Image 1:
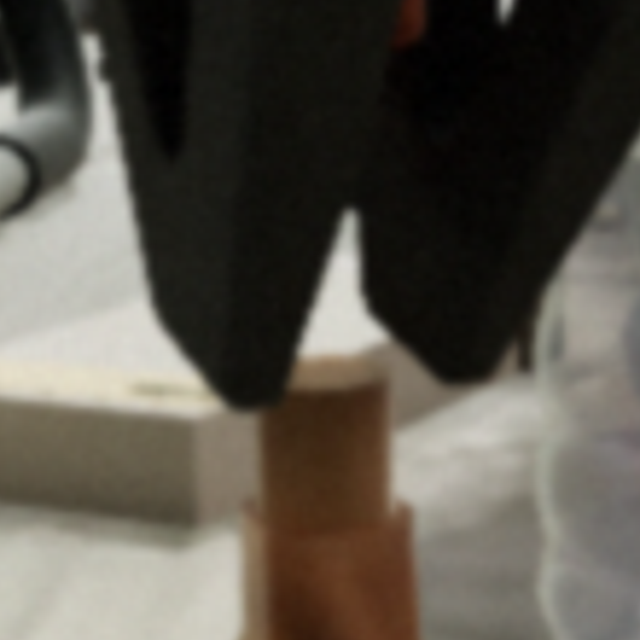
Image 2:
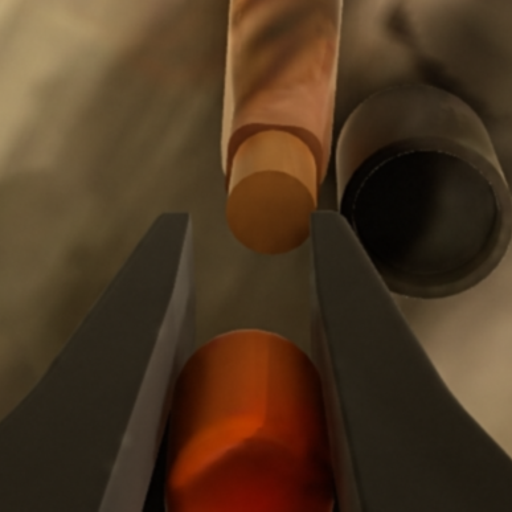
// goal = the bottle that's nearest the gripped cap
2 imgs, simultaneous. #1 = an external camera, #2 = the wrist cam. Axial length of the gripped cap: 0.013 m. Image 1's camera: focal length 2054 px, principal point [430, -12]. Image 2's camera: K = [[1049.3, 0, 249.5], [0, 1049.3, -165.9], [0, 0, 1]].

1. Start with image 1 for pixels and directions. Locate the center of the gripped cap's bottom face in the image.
[326, 47]

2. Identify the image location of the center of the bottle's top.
[323, 372]

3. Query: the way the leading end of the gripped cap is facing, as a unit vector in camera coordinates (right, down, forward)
[0.02, 1.00, -0.06]

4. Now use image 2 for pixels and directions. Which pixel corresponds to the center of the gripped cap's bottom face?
[249, 398]

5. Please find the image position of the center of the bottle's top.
[270, 212]

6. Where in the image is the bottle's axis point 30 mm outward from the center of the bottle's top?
[255, 419]

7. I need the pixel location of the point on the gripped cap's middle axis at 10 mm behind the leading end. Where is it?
[249, 477]

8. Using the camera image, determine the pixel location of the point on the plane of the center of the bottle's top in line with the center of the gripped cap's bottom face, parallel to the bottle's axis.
[261, 249]

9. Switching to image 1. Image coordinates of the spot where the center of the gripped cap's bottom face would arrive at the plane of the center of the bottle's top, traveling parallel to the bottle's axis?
[335, 388]

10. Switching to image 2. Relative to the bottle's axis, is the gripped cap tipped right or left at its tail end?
Right

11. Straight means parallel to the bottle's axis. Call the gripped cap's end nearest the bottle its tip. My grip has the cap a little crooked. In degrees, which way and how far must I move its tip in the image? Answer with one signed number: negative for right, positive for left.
-2.8°

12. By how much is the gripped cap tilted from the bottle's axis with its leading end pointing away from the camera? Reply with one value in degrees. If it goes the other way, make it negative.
+7.1

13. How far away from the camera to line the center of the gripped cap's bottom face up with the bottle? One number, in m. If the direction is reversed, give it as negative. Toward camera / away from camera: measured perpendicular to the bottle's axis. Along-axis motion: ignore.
-0.004

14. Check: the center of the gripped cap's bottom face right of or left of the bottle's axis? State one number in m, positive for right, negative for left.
-0.001
